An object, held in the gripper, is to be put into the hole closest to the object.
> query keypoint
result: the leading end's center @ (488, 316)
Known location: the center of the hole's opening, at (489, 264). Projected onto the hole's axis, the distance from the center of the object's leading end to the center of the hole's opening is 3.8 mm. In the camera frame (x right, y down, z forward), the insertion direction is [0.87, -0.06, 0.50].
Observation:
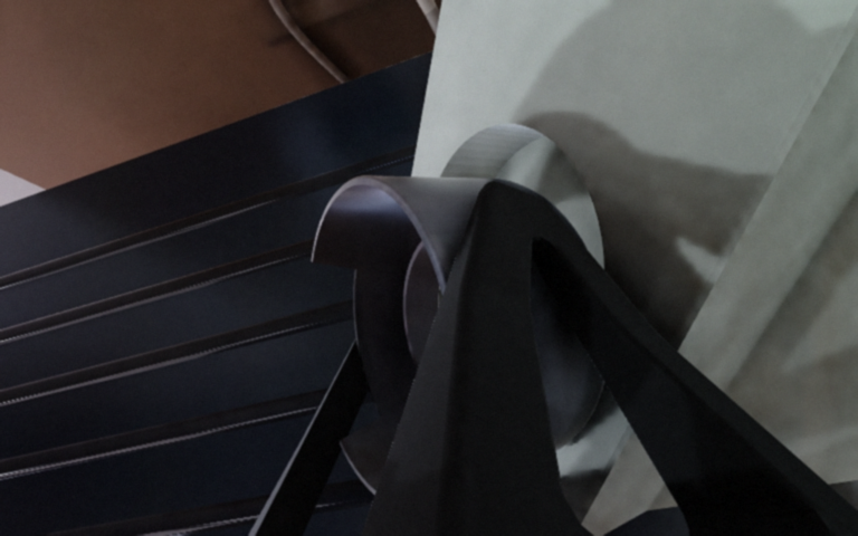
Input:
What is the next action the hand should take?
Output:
Swing the object's rear end 4° away from the viewer, pivoting on its leading end. Shift the object 14 mm toward the top of the picture and 2 mm away from the viewer. Then guide it straight in.
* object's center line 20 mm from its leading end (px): (426, 327)
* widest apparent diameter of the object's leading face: 279 px
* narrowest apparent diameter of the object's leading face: 189 px
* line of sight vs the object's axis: 49°
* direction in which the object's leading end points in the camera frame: [0.83, -0.07, 0.56]
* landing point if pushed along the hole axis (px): (499, 314)
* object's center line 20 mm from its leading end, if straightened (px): (423, 325)
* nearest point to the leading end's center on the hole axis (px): (478, 265)
